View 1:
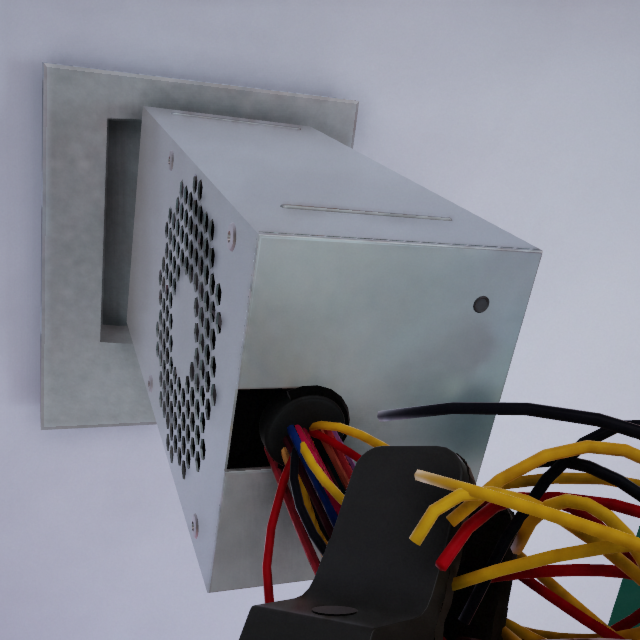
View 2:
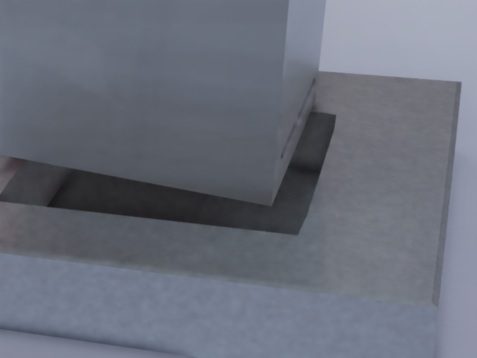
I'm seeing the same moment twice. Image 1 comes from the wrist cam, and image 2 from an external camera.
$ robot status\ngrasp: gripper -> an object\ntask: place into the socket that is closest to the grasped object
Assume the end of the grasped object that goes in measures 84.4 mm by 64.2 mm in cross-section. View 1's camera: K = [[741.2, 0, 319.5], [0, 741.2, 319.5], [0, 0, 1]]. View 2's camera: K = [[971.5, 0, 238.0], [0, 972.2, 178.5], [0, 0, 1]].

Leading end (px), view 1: (217, 225)
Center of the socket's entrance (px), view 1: (191, 239)
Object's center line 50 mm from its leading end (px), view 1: (251, 268)
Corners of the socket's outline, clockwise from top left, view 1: (107, 116), (284, 133), (262, 342), (99, 343)
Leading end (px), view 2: (162, 124)
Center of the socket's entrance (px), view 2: (176, 154)
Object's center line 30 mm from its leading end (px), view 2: (163, 34)
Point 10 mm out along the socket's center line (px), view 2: (174, 125)
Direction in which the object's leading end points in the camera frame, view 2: [-0.05, 0.84, 0.55]
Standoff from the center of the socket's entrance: 4.7 mm
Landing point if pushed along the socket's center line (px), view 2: (163, 138)
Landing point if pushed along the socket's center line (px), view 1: (214, 222)

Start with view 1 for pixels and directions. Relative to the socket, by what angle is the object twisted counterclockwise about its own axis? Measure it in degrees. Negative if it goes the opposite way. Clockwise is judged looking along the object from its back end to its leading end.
-1

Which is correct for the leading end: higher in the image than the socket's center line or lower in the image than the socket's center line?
Higher

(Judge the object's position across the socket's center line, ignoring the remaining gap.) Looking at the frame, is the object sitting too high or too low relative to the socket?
Too high

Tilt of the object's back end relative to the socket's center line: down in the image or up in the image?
Down

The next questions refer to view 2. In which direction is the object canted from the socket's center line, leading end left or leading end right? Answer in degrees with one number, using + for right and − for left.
-5

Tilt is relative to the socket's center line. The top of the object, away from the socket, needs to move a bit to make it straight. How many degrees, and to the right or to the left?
5° to the left
